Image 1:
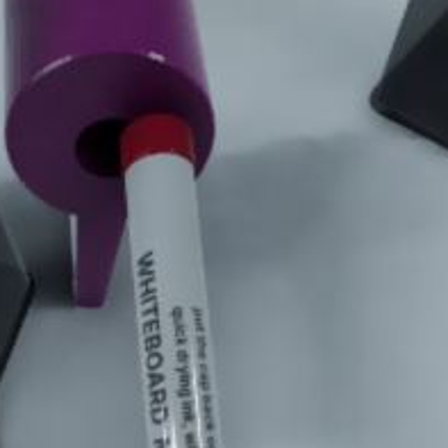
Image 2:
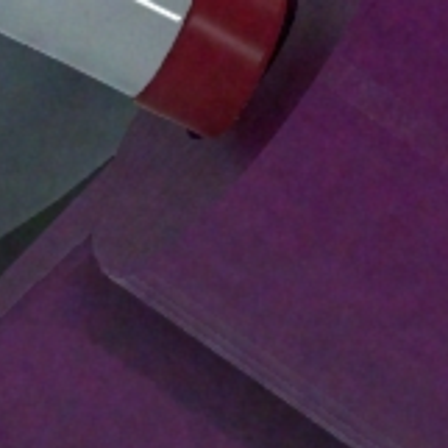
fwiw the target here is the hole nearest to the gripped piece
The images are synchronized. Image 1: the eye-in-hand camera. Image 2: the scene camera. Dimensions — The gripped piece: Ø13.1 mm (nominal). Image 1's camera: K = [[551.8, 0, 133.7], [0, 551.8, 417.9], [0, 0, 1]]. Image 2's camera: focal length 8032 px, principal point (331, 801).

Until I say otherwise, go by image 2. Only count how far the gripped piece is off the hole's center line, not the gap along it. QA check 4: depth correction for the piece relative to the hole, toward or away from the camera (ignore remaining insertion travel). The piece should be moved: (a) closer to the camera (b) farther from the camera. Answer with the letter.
b
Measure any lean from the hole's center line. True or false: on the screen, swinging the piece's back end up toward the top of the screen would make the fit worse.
False
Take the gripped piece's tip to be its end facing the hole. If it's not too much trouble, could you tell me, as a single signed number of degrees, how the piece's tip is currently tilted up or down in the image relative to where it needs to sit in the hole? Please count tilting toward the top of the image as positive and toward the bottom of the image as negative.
+10°
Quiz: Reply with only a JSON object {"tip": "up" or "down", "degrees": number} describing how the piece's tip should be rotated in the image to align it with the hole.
{"tip": "down", "degrees": 10}
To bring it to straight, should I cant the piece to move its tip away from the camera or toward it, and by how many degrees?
Tip away from the camera, 5°
